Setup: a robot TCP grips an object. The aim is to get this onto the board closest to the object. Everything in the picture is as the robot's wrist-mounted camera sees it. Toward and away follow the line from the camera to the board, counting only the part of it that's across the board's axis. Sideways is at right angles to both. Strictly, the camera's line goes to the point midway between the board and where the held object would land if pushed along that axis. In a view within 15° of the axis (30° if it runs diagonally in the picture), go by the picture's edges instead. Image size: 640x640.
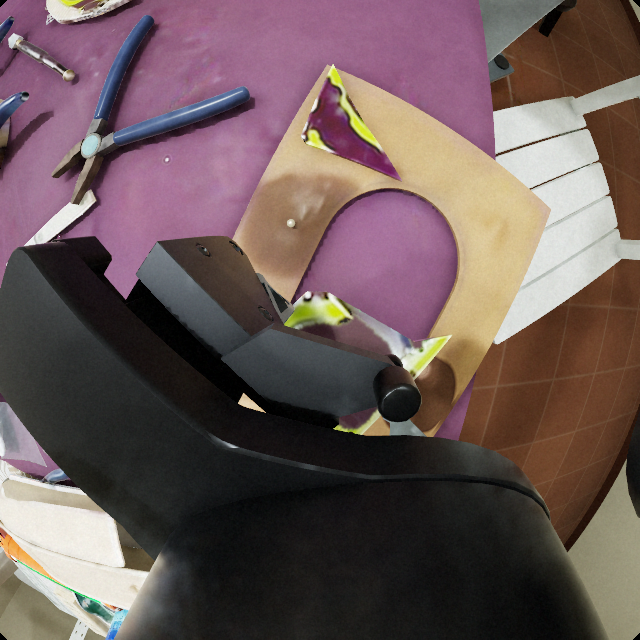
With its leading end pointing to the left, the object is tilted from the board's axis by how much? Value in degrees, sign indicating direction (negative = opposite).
8
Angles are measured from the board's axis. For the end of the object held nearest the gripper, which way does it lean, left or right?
right
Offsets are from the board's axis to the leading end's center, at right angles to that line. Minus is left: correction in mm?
26.9 mm
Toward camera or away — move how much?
4.5 mm toward the camera.
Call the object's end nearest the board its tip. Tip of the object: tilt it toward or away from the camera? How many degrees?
Toward, 4°
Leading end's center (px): x=332, y=363
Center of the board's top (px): x=368, y=313
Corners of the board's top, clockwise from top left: x=327, y=63, x=552, y=209, x=384, y=500, x=166, y=421
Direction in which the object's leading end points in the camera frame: [-0.14, -0.12, 0.98]
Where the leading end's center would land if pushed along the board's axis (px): x=328, y=342
